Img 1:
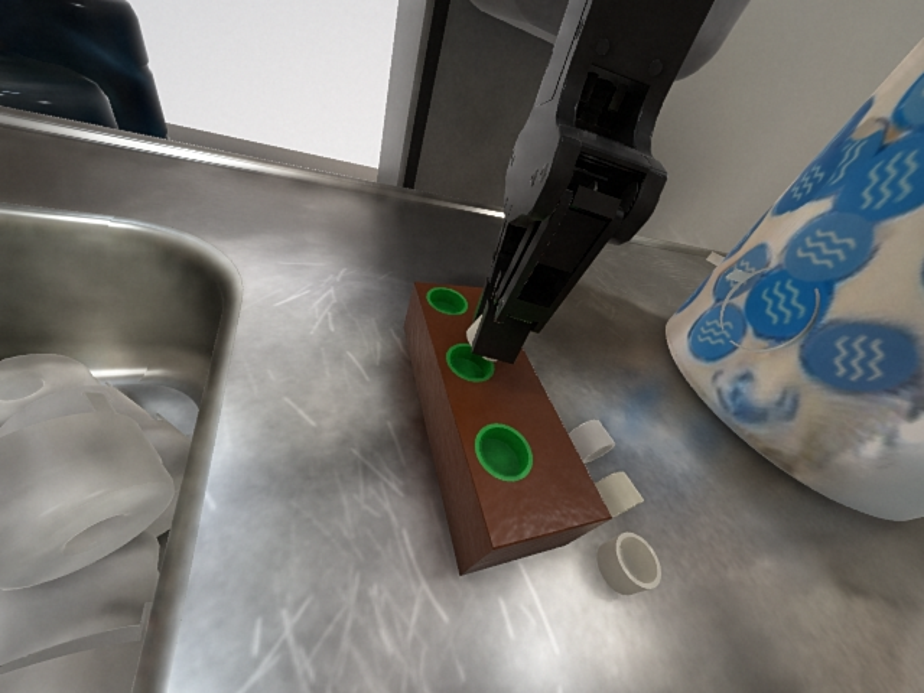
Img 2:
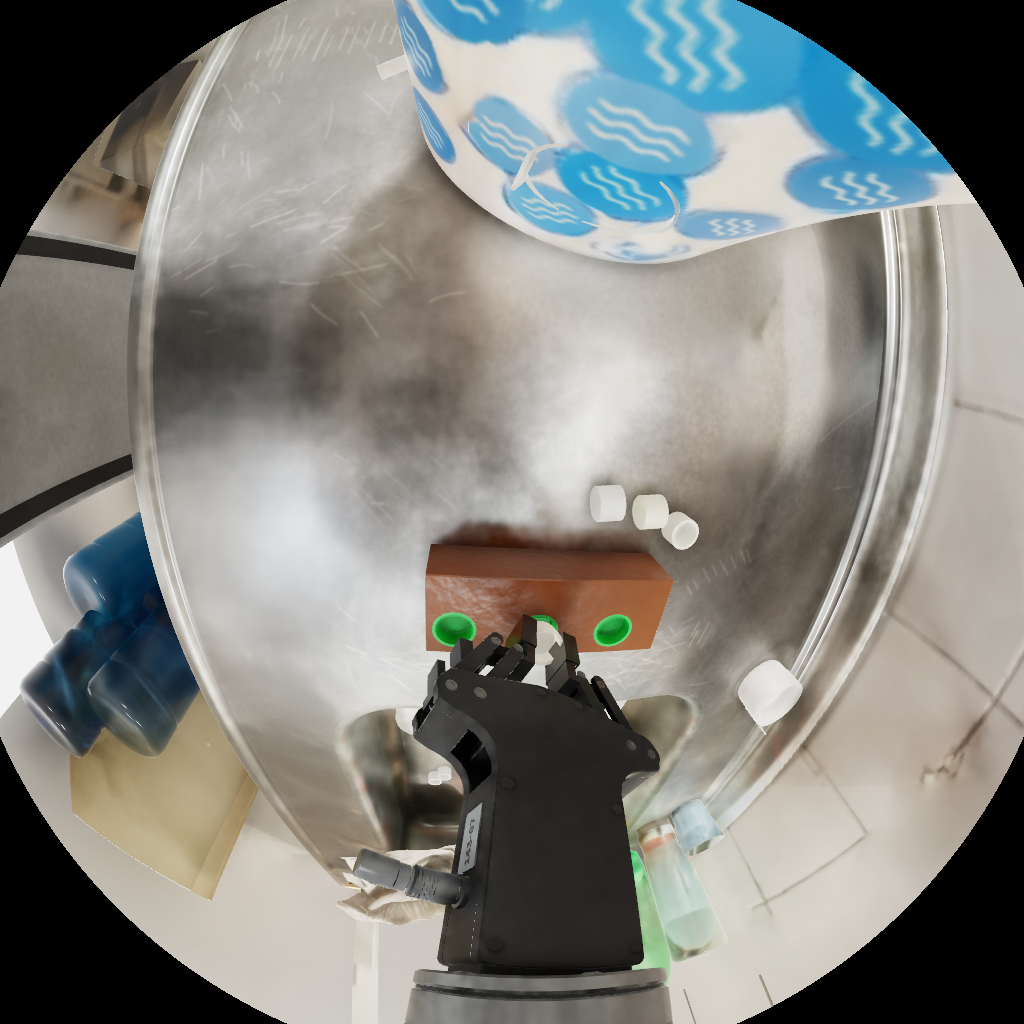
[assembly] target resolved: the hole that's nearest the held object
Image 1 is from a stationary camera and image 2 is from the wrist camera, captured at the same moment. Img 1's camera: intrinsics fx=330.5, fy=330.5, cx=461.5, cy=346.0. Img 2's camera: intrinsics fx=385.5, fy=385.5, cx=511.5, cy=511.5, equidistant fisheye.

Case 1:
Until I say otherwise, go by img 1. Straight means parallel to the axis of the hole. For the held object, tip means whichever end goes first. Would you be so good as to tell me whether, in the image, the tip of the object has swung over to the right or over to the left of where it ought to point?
It has swung 17° over to the left.
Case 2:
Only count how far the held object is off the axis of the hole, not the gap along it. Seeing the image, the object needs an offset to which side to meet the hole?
The left
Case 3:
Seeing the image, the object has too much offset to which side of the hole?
The right
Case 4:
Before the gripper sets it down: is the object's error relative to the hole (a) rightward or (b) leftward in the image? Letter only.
a
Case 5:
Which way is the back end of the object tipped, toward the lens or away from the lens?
Away from the lens
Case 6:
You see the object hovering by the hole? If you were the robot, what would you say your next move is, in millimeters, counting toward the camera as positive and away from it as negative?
+3 mm
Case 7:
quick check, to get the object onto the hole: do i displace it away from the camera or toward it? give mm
toward the camera, 3 mm
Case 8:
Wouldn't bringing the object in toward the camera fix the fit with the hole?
Yes
